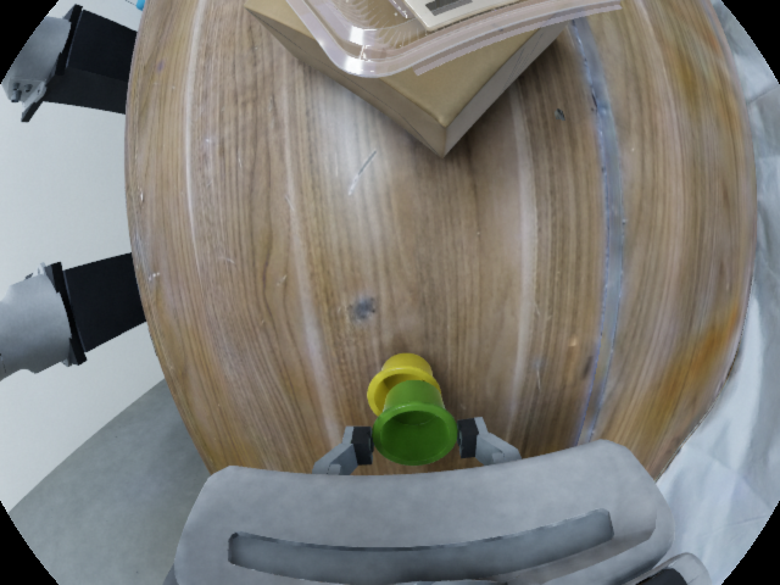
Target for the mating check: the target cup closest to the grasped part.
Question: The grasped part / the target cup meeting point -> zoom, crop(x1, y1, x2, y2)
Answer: crop(360, 320, 490, 450)
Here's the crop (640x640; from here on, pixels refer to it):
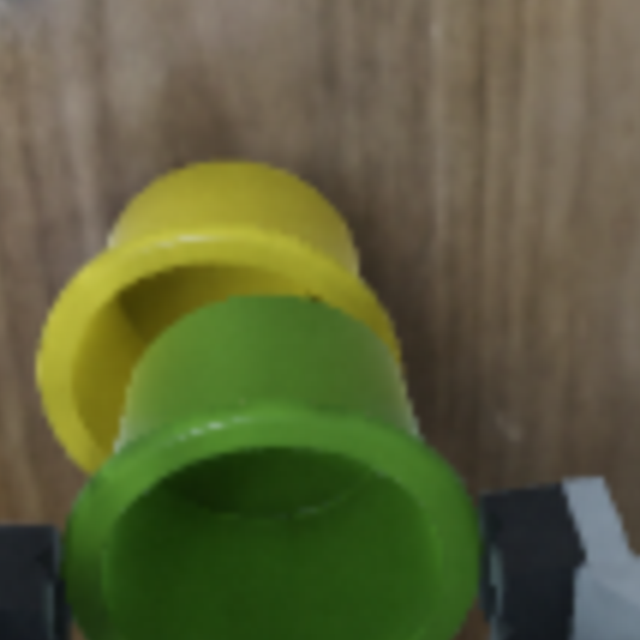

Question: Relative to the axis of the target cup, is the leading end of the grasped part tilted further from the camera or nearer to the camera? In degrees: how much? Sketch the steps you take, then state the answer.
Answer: If it were straight, the grasped part would be seen about 36° from end-on
It's seen about 36° from end-on
Its tail end leans 36 - 36 = 0°
So: 0°

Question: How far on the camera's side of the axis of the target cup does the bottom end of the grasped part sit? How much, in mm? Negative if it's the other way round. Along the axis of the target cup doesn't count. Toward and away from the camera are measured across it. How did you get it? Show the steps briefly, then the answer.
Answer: Leading end at (266, 410), target cup at (218, 391)
Gap along the axis ≈ 13.0 mm
Pushed straight in, it lands at (269, 359)
Its miss has a component of 36.4 px nearer to the camera
Scale that way ≈ 5.49 px/mm
Offset = 36.4 / 5.49 = 6.6 mm
So: 6.6

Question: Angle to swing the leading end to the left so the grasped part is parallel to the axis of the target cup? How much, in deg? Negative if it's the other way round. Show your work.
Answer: Leading end at (266, 410)
30 mm back along its center line: (271, 549)
If it were straight, that would be at (256, 550)
The difference has a component of 14.7 px to the right
At about 8.13 px/mm, that's 14.7 / 8.13 = 1.8 mm
Its tail end leans asin(1.8 / 30) = 3° that way, so its leading end points to the left
So: -3
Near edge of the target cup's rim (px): (228, 264)
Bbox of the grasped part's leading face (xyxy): [125, 291, 405, 517]
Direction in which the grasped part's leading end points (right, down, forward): [0.05, -0.25, 0.97]
